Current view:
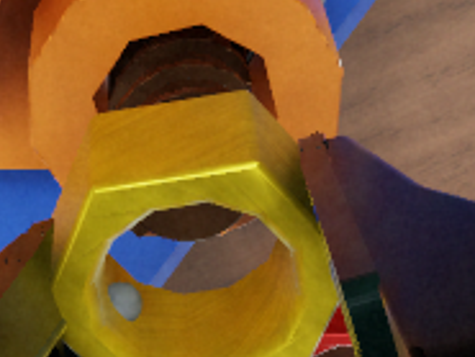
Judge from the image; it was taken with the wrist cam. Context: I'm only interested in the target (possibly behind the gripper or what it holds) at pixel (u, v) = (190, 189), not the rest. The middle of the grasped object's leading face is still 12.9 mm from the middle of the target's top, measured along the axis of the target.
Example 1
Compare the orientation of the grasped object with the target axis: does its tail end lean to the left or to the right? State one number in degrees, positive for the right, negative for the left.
-0.7
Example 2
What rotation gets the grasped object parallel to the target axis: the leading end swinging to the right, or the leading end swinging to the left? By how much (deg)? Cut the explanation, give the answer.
left, 0.7°
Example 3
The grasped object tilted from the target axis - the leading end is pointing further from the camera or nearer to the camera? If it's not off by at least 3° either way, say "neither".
neither
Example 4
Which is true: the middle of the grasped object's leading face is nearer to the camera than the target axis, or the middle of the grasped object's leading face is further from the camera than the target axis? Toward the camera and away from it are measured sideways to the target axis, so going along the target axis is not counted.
nearer
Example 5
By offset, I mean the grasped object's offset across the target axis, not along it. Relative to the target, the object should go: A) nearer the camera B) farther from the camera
B
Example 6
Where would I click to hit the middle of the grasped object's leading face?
(191, 211)
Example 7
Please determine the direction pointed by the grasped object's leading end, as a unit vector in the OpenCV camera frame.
[-0.07, -0.45, 0.89]
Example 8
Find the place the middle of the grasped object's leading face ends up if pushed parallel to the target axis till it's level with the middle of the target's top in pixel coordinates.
(186, 153)
